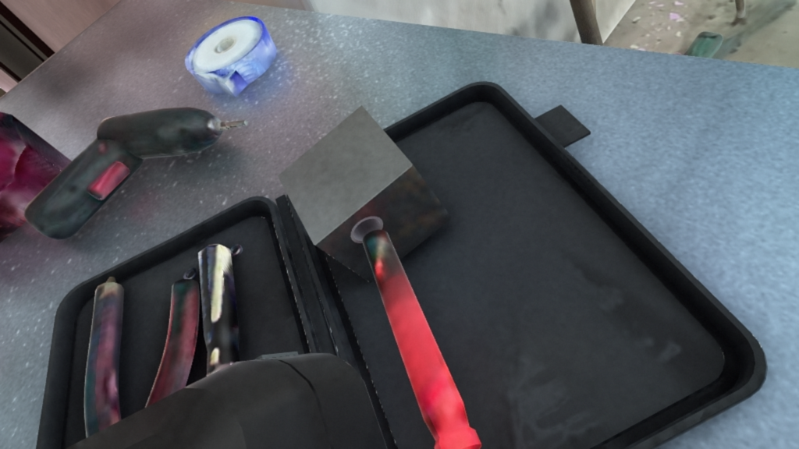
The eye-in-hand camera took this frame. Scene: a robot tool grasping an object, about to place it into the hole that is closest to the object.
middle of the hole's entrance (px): (367, 230)
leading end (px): (375, 238)
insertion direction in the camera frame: [-0.47, -0.65, 0.59]
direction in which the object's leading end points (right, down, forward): [-0.33, -0.73, 0.60]
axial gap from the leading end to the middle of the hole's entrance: 13.5 mm
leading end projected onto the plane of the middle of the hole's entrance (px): (363, 220)
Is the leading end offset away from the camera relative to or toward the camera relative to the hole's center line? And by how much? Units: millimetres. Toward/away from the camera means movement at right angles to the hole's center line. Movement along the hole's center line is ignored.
8.0 mm toward
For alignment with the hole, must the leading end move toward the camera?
no
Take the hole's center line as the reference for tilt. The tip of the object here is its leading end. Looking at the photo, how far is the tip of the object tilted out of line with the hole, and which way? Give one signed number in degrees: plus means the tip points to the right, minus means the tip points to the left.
9°
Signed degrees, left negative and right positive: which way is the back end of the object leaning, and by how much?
-9°
